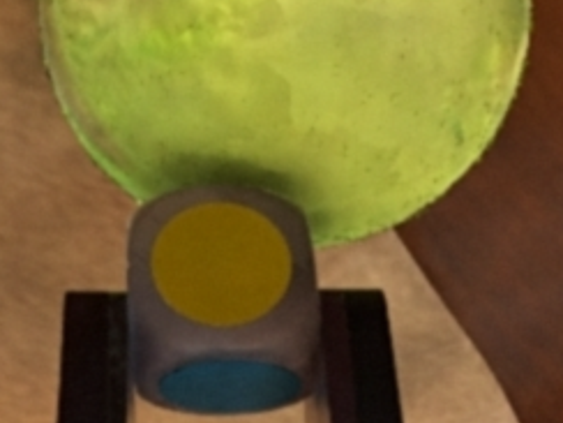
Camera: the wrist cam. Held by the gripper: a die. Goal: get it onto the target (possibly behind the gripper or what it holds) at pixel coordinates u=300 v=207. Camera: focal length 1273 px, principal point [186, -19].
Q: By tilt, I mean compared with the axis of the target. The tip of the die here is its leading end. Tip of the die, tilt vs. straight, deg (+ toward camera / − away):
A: 5°
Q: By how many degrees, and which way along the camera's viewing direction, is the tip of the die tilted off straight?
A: 5° toward the camera
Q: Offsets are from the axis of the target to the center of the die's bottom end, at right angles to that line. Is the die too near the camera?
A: Yes
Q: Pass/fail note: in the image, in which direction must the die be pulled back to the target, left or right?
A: Right
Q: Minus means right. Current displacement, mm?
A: 10 mm
